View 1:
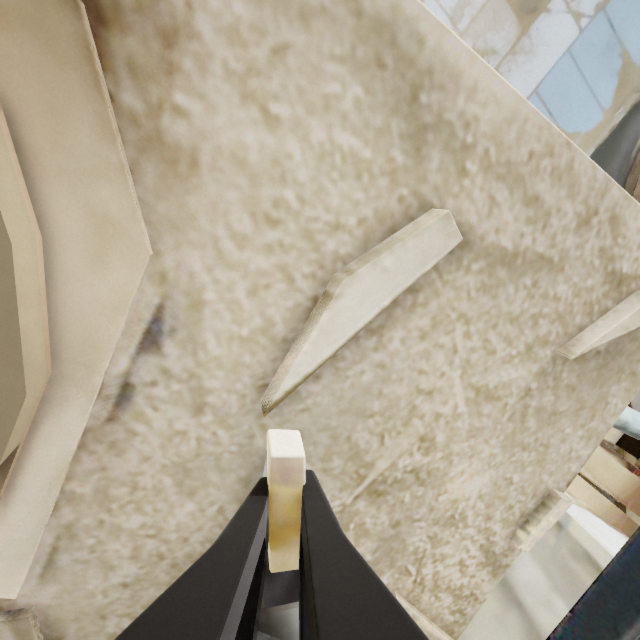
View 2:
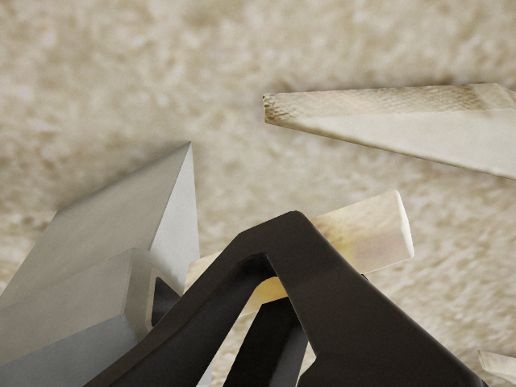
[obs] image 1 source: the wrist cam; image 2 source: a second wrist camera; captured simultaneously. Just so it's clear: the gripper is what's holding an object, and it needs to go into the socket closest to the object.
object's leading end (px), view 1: x=286, y=556
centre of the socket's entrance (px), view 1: x=285, y=581
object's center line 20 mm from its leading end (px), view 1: x=286, y=512
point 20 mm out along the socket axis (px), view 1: x=285, y=531
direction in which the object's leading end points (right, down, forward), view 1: [-0.04, 0.91, 0.42]
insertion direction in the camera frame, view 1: [-0.04, 0.95, 0.32]
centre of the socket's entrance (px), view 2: x=174, y=316
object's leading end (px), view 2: x=197, y=295
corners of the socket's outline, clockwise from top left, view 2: x=156, y=274, x=195, y=309, x=191, y=359, x=149, y=324
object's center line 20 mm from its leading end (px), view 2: x=279, y=266
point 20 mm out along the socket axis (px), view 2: x=256, y=282
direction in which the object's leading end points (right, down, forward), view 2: [-0.85, 0.35, 0.40]
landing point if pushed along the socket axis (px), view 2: x=177, y=303
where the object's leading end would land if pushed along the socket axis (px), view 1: x=286, y=568

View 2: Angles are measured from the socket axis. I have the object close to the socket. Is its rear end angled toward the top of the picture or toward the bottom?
Bottom

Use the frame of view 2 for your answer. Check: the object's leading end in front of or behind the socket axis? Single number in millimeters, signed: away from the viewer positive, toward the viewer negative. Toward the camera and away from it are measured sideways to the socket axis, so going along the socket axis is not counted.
3

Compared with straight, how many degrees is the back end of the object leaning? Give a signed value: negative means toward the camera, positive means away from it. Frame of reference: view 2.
-5°

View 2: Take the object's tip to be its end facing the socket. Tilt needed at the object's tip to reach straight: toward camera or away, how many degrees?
Toward, 5°

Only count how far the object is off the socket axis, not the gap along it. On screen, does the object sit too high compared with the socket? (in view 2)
Yes

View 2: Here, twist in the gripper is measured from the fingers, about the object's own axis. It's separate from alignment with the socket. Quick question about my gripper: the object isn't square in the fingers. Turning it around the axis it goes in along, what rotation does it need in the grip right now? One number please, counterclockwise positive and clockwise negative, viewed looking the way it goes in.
-9°

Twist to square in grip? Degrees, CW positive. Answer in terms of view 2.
+9°

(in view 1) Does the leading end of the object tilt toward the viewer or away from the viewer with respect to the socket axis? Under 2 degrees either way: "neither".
away

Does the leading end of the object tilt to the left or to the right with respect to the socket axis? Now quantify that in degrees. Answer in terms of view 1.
0 degrees
